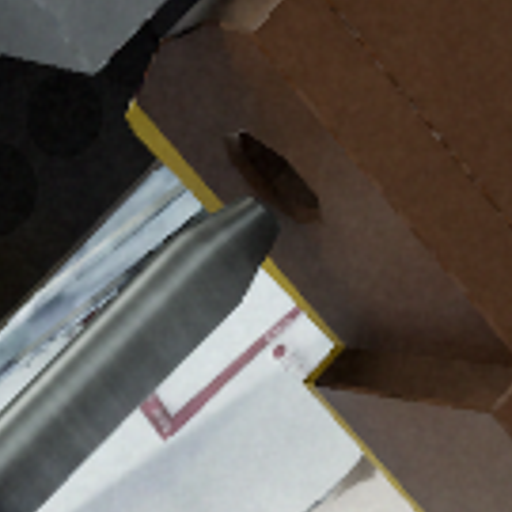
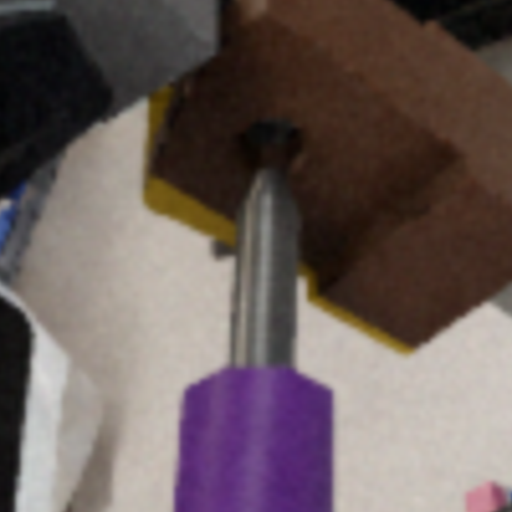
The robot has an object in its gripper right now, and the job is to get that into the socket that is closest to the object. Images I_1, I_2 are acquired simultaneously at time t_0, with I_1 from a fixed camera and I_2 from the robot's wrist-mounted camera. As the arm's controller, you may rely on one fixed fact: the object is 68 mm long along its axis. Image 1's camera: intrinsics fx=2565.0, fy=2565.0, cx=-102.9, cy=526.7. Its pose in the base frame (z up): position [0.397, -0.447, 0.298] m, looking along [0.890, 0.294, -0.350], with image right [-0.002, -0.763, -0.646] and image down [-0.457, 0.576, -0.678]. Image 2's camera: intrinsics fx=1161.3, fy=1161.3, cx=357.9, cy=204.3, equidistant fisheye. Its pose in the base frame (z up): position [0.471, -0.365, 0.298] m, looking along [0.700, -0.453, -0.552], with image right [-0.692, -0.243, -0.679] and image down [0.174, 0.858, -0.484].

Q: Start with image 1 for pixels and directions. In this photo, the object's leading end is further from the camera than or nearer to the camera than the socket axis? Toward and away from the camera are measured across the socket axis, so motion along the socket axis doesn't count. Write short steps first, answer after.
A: Image 1: leading end at (265, 210), socket at (273, 177)
Image 2: leading end at (270, 176), socket at (271, 147)
Let g be the gap along the axis, d the offset away from image 1's camera, and s the offset to the right in image 1
s ≈ 1.2 mm
In image 1 it looks 2.1 mm out along the axis: 0.95 g + 0.33 d = 2.1
In image 2 it looks 3.3 mm out along the axis: 0.66 g + 0.68 d + 0.32 s = 3.3
Solving: g = 1.1 mm, d = 3.2 mm
Final answer: Further
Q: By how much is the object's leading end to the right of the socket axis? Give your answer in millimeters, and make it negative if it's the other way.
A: 1.2
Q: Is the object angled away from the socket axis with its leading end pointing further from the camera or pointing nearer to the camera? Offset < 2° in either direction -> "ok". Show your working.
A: If it were straight, the object would be seen about 72° from end-on
It's seen about 80° from end-on
Its tail end leans 80 - 72 = 8° further from the camera, so its leading end points nearer to the camera
Final answer: Nearer
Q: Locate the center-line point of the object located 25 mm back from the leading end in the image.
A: (22, 457)
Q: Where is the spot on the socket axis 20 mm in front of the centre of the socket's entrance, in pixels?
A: (85, 378)
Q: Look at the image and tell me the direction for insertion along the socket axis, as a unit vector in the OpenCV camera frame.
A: [0.68, -0.72, 0.13]
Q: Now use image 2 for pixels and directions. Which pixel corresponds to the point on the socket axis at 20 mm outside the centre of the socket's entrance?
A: (279, 275)
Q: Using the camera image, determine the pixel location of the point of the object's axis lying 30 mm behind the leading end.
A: (260, 403)
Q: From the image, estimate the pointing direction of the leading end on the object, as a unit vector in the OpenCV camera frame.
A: [-0.01, -0.78, 0.63]
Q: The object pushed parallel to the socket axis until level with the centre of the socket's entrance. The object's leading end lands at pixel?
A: (269, 170)
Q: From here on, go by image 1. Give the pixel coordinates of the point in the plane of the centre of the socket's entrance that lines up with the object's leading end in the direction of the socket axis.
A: (275, 199)
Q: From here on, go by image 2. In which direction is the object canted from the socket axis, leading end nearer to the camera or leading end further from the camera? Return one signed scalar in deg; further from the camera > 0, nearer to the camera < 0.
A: -7
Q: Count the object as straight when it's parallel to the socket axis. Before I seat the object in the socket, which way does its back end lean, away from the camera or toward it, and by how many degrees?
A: Away from the camera, by 7 degrees.
